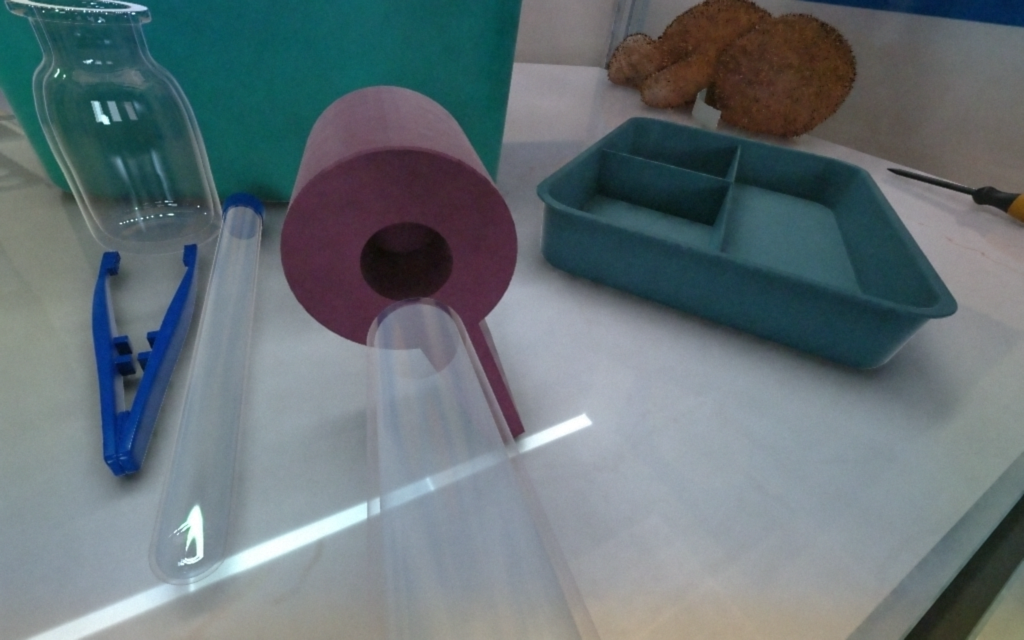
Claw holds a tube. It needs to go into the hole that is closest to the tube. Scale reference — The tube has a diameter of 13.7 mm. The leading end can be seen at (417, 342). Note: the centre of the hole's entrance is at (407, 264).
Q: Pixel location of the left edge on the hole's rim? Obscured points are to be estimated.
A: (360, 270)
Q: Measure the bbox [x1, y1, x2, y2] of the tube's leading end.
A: [366, 296, 465, 384]
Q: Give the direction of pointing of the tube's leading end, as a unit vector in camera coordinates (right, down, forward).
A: [-0.28, -0.41, 0.87]
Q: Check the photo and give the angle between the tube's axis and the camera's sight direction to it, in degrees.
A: 27°
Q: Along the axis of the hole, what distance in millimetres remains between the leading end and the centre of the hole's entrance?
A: 22.6 mm
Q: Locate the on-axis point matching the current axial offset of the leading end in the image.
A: (420, 345)
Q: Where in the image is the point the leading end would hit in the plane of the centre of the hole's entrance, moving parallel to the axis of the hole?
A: (405, 261)
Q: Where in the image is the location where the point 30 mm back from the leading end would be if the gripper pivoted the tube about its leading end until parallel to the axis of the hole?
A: (449, 553)
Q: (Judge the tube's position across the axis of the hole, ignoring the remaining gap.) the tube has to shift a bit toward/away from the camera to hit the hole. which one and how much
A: away, 0.7 mm
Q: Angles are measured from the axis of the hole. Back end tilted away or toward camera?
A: toward
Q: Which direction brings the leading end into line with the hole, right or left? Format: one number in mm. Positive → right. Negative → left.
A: +0.3
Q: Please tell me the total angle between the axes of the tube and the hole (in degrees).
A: 13°
